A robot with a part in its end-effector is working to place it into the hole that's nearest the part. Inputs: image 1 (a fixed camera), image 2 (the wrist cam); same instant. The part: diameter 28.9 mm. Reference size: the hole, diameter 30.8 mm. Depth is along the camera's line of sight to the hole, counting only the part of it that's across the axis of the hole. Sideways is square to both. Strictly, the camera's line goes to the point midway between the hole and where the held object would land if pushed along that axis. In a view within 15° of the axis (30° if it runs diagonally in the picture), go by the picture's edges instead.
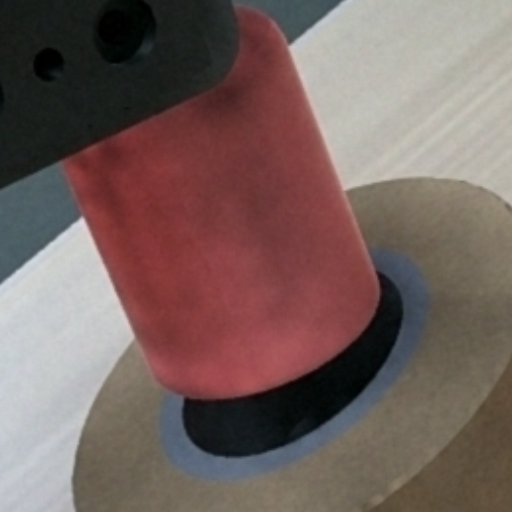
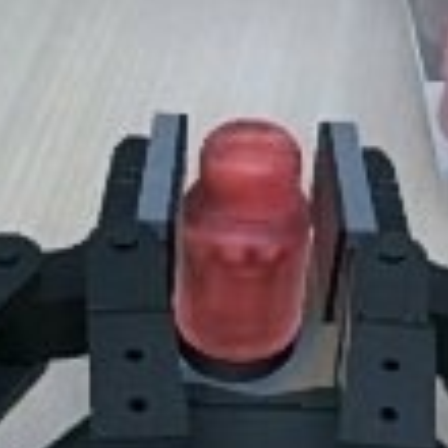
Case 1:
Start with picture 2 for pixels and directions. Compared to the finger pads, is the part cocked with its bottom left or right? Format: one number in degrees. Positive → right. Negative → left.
1

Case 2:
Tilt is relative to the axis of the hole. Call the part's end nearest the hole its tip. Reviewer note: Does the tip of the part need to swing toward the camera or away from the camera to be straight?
The tip needs to swing 14° away from the camera.

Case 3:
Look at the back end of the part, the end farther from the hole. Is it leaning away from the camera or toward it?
Away

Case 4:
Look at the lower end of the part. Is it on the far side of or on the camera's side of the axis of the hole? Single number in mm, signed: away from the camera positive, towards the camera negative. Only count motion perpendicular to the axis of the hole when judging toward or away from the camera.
0
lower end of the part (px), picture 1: (265, 330)
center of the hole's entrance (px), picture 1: (290, 358)
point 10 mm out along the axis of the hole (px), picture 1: (246, 300)
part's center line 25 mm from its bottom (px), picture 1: (190, 144)
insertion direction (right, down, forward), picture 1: [0.51, 0.68, 0.53]
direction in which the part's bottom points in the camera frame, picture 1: [0.32, 0.82, 0.47]
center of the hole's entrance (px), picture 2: (235, 324)
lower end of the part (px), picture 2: (237, 315)
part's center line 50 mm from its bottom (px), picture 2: (250, 150)
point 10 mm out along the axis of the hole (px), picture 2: (237, 305)
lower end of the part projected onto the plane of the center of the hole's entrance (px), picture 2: (237, 326)
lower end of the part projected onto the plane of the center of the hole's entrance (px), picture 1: (289, 361)

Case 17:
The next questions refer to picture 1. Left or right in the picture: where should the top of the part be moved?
Left

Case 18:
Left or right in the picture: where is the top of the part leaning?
Right

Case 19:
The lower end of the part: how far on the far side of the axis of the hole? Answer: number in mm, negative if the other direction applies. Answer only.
0
